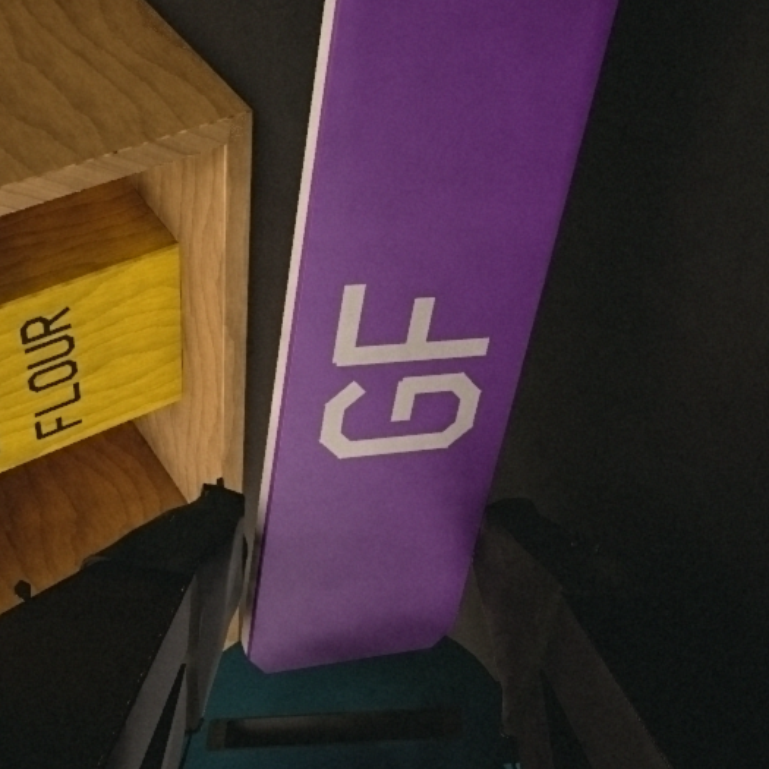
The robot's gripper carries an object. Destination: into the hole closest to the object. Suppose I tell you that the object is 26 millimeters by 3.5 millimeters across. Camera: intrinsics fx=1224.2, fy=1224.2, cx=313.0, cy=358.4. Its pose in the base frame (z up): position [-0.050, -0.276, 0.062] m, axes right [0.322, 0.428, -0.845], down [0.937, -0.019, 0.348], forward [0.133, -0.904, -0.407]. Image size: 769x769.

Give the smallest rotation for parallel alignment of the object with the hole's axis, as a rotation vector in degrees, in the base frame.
[4, 9, 10]
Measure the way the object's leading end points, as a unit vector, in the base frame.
[0.81, -0.56, 0.18]
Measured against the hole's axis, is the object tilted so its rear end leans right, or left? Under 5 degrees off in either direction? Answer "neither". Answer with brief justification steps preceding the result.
Leading end at [346, 651]
50 mm back along its center line: [417, 291]
If it were straight, that would be at [295, 278]
The difference has a component of 117.6 px right
At about 10.15 px/mm, that's 117.6 / 10.15 = 11.6 mm
Its rear end leans asin(11.6 / 50) = 13° that way, so its leading end points left
Final answer: right
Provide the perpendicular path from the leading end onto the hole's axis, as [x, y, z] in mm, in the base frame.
[-0.2, -0.5, 3.0]
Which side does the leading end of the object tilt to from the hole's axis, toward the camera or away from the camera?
away
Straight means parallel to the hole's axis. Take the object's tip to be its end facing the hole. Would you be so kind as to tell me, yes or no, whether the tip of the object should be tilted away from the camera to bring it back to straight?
No
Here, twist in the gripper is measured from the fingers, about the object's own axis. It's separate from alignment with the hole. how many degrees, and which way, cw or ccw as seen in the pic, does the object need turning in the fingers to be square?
21° cw
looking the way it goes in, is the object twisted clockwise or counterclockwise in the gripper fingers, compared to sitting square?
counterclockwise
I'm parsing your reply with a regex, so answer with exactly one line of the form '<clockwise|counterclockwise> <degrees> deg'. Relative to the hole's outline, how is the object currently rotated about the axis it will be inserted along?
counterclockwise 20 deg
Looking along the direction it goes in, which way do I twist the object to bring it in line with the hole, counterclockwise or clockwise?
Twist it 20° clockwise.
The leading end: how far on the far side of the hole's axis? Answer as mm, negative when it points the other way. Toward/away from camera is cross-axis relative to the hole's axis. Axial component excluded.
0.9
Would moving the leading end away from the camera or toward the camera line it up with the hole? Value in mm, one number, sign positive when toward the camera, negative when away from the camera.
0.9
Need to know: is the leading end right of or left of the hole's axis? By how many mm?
2.9 mm right
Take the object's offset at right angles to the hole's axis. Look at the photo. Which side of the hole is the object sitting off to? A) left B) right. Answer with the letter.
B
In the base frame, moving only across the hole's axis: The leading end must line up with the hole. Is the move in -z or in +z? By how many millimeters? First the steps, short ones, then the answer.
Move right ≈ -2.9 mm, along [0.19, 0.41, -0.89]
Move away from the camera ≈ -0.9 mm, along [-0.37, -0.81, -0.45]
z: -2.9 × -0.89 + -0.9 × -0.45 = 3.0 mm
Final answer: 3.0 mm +z
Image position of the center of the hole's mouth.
[333, 728]
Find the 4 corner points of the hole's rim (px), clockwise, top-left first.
[227, 720], [441, 708], [443, 737], [223, 748]
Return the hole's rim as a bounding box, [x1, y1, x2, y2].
[223, 708, 443, 748]
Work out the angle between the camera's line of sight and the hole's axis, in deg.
43
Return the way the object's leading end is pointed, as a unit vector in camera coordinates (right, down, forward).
[-0.13, 0.83, 0.54]
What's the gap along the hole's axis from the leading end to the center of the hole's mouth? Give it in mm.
11.6 mm
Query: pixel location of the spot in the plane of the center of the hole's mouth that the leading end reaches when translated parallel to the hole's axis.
[355, 719]
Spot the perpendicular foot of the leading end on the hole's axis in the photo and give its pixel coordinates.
[323, 659]
